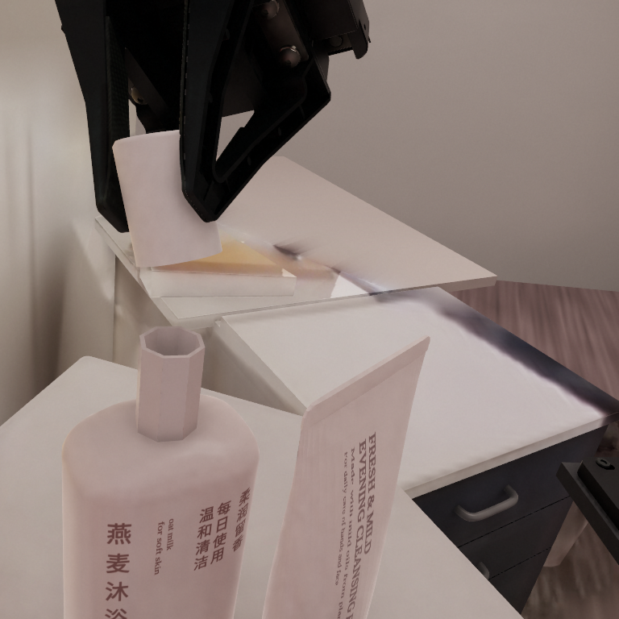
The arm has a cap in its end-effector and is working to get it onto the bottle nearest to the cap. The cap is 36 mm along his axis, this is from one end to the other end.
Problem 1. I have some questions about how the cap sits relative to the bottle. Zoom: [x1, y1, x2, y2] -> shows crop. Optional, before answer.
[0, 70, 300, 370]
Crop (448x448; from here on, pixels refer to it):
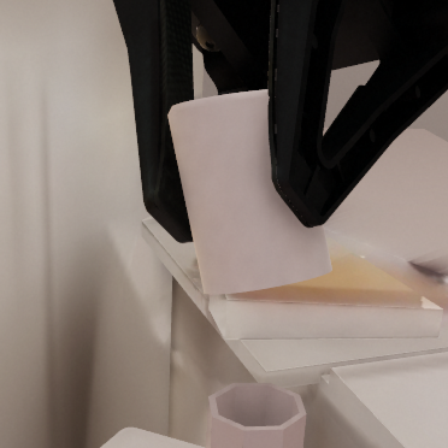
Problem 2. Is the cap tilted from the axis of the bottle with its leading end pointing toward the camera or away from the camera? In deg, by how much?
17° toward
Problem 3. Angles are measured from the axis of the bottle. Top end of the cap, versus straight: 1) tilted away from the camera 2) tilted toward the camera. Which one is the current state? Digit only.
1
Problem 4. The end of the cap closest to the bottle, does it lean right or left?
It leans right.
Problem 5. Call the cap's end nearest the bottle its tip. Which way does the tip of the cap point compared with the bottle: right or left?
Right
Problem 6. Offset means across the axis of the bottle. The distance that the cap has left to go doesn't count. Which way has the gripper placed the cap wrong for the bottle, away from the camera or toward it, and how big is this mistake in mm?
Away from the camera, 4.9 mm.
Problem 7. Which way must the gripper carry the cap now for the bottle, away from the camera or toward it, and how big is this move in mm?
Toward the camera, 4.9 mm.
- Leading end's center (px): (268, 280)
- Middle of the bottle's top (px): (257, 405)
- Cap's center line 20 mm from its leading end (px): (248, 181)
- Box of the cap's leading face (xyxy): [204, 267, 331, 294]
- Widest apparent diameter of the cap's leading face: 130 px
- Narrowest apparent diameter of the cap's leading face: 14 px
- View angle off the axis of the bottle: 59°
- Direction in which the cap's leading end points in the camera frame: [0.15, 0.96, 0.22]
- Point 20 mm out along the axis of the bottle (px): (264, 319)
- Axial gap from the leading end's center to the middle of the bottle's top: 26.5 mm
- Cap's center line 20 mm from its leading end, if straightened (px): (276, 185)
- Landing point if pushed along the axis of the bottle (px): (259, 393)
